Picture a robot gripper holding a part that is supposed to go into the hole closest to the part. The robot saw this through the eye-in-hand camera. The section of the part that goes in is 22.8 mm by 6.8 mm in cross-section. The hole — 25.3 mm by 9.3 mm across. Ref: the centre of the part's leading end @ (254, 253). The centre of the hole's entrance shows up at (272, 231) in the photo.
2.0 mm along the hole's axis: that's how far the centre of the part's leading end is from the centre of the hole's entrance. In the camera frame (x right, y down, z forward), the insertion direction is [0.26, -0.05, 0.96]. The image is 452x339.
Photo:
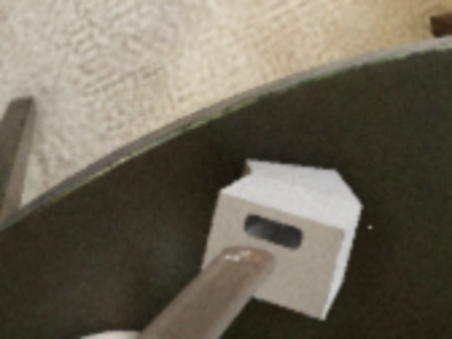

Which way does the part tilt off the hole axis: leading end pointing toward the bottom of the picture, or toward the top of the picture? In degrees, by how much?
Up, 1 deg
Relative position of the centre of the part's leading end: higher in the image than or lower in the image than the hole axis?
Lower
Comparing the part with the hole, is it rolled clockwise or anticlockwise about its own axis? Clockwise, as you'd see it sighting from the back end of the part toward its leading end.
Anticlockwise
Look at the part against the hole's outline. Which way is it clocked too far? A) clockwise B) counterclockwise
B
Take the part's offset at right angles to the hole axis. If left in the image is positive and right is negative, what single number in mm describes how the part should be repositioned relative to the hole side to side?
-7.3 mm
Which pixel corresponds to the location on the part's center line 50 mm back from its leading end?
(217, 294)
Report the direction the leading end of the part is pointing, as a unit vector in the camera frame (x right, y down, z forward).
[0.25, -0.07, 0.97]
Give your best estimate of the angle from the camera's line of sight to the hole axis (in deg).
19 deg
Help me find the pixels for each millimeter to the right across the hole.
2.4
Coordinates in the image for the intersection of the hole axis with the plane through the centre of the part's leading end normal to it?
(271, 232)
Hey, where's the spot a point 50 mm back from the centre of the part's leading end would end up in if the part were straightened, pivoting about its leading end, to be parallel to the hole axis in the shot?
(215, 291)
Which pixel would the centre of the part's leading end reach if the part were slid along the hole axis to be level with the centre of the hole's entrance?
(255, 252)
